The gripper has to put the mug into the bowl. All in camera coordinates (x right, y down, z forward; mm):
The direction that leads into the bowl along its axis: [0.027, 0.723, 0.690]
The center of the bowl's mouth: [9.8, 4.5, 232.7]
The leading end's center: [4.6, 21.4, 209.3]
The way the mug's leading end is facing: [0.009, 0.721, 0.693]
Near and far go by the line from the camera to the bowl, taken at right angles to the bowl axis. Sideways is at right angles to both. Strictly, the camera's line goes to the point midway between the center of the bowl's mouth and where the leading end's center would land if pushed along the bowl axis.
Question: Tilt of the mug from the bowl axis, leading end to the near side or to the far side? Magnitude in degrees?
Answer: 0.2° to the far side
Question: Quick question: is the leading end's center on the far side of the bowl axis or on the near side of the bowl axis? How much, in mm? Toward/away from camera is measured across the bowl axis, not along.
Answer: 28.7 mm to the near side
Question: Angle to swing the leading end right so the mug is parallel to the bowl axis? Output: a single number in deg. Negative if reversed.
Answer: +1.0
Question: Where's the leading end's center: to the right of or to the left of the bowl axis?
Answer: left
